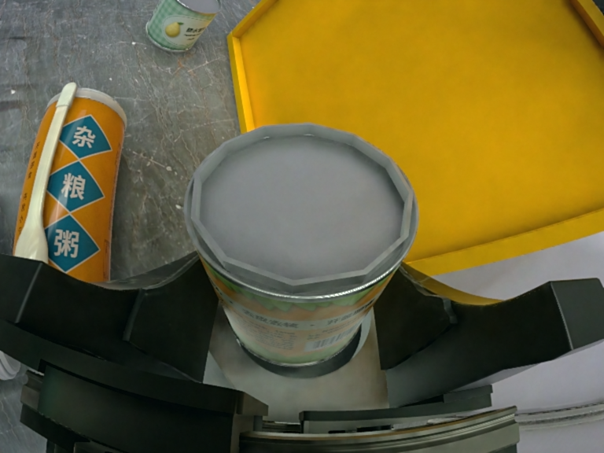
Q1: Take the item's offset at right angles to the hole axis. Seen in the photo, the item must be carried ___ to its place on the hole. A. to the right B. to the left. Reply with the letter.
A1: A
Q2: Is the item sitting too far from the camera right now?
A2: Yes
